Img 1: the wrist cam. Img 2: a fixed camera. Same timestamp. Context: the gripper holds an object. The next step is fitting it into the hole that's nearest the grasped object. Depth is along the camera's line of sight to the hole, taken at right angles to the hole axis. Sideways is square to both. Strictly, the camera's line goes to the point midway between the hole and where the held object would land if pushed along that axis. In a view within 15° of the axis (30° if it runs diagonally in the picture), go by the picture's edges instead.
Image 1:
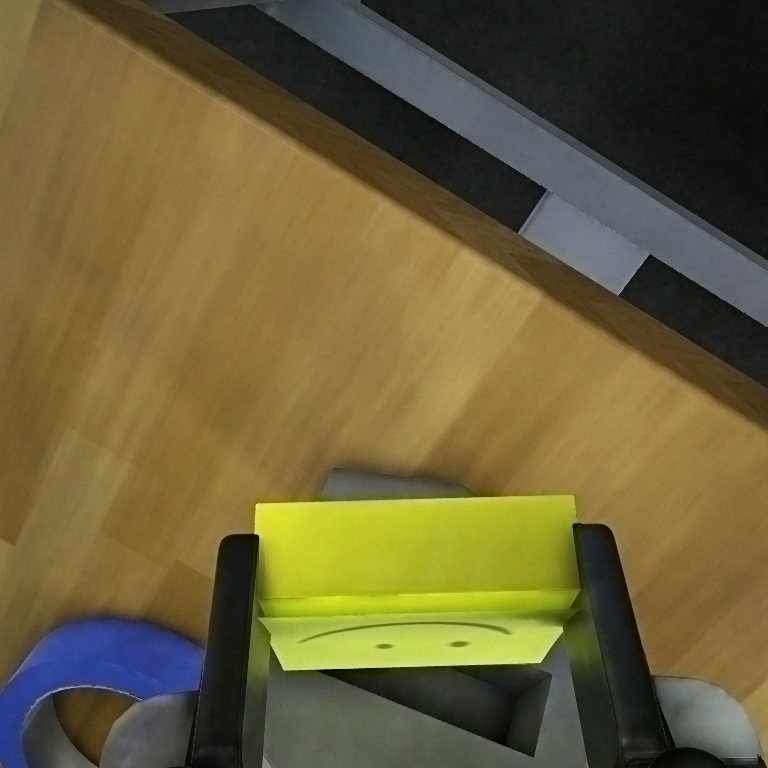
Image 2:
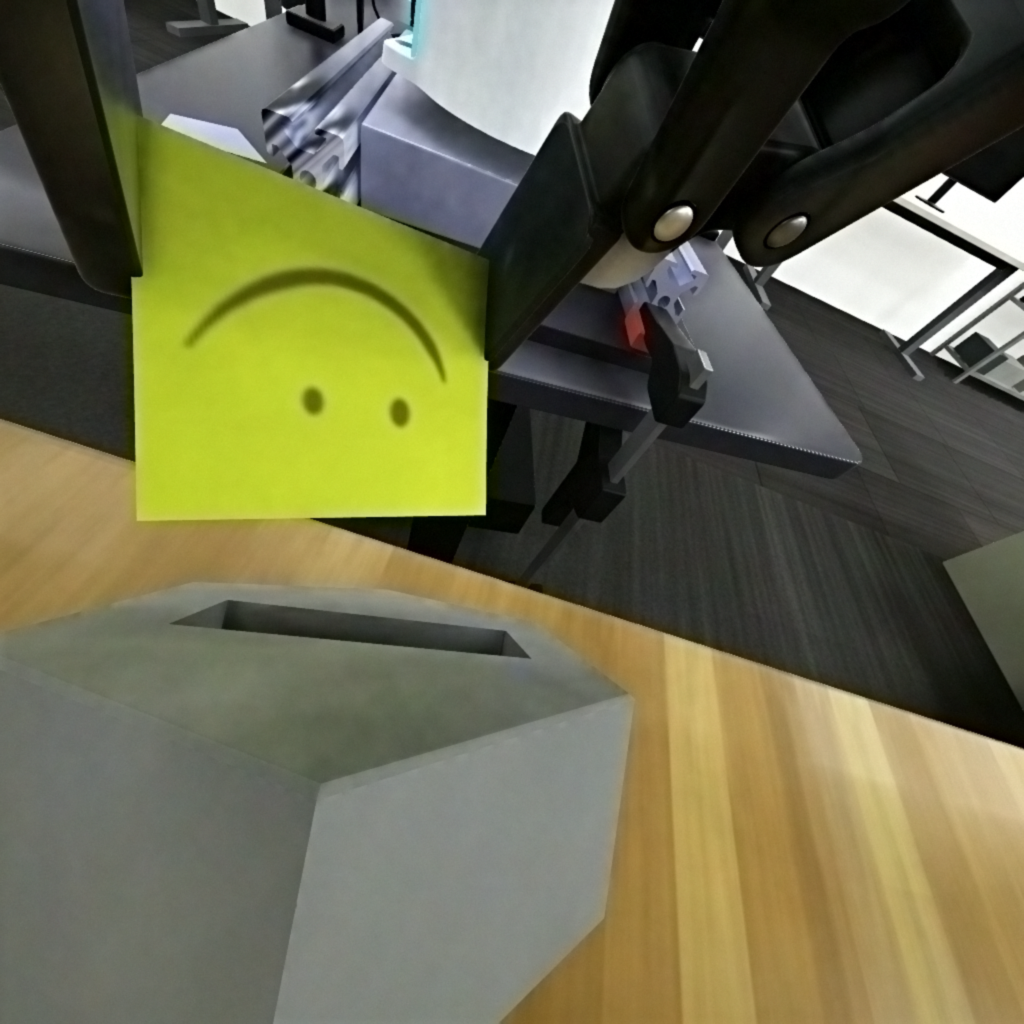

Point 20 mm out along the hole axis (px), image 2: [394, 519]
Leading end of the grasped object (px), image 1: [410, 626]
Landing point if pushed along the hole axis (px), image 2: [319, 620]
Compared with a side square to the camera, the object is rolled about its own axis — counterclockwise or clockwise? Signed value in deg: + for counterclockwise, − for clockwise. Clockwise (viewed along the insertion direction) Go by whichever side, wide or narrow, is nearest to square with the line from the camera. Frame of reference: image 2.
11
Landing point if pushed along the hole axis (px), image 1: [393, 648]
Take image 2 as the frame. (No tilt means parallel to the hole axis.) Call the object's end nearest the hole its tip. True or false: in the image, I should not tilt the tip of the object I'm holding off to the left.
False
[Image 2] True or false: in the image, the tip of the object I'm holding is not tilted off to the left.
True
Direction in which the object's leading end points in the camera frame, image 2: [-0.01, 1.00, 0.02]
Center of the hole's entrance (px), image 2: [374, 628]
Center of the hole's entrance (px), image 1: [430, 669]
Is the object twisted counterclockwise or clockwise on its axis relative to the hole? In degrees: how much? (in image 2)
Counterclockwise, 21°
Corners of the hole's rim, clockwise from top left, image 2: [168, 624], [227, 599], [505, 630], [531, 658]
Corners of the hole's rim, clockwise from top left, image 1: [332, 586], [552, 674], [533, 757], [302, 665]
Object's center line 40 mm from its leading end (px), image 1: [415, 564]
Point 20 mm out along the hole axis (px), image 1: [452, 649]
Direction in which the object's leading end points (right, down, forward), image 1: [0.01, 0.50, 0.86]
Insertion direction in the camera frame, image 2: [-0.17, 0.98, -0.08]
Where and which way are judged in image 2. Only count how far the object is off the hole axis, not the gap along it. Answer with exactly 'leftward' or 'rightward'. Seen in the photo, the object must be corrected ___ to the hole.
rightward
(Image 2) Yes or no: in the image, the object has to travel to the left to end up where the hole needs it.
No
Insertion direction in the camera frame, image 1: [-0.18, 0.49, 0.85]
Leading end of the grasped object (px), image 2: [340, 515]
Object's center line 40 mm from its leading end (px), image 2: [339, 292]
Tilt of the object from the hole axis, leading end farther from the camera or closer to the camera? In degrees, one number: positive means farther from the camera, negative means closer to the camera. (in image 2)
2
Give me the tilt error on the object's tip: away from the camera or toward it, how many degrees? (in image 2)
Away from the camera, 2°
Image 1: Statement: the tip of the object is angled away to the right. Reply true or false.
true
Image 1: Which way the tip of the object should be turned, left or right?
It should be turned to the left.
